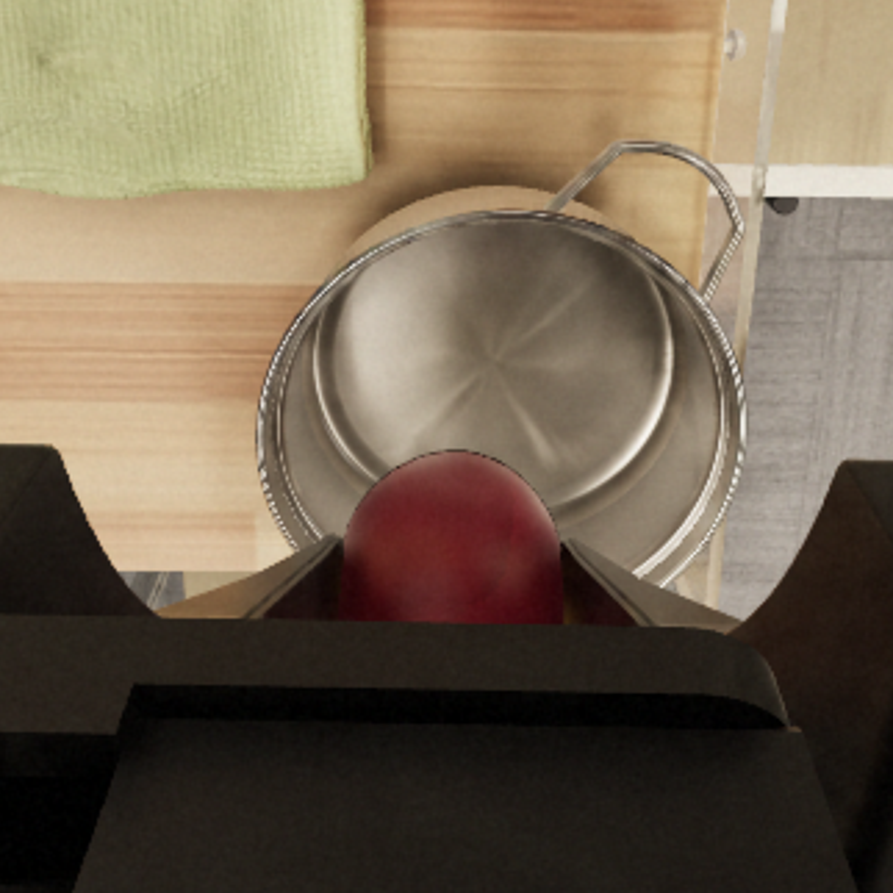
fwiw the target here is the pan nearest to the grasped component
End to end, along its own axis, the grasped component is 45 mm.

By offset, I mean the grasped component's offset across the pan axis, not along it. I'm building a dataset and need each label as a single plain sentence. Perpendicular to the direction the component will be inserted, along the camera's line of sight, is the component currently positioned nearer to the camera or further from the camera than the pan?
It is positioned further from the camera.
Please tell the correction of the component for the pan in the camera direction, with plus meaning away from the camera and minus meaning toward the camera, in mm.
-16.1 mm
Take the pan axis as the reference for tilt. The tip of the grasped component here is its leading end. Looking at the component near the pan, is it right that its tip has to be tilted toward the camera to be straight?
Yes
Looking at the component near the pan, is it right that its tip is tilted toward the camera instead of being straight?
No
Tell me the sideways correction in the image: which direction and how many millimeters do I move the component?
Right, 11.2 mm
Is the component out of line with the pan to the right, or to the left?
left
